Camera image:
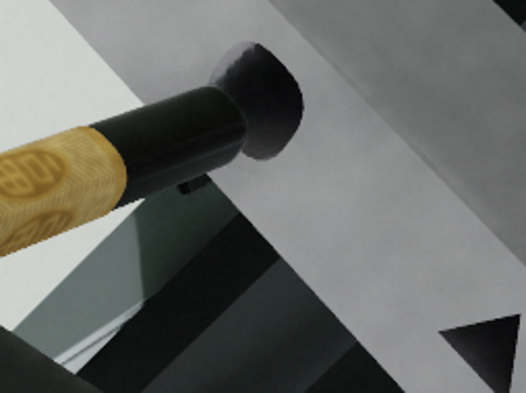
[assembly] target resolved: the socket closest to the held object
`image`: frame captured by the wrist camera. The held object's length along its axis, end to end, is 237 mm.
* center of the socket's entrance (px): (253, 101)
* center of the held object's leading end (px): (219, 123)
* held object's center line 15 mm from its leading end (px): (109, 164)
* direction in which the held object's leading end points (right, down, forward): [0.62, -0.22, 0.75]
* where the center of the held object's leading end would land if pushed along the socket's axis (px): (278, 103)
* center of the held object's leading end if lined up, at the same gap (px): (195, 121)
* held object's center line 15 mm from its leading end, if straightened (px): (107, 162)

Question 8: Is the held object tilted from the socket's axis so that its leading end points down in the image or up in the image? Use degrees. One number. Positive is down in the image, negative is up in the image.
-1

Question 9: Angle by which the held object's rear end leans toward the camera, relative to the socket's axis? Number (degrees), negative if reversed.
1

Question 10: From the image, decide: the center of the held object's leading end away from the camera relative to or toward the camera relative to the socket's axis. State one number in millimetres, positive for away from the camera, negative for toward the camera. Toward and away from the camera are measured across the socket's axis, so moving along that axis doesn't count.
-2.6
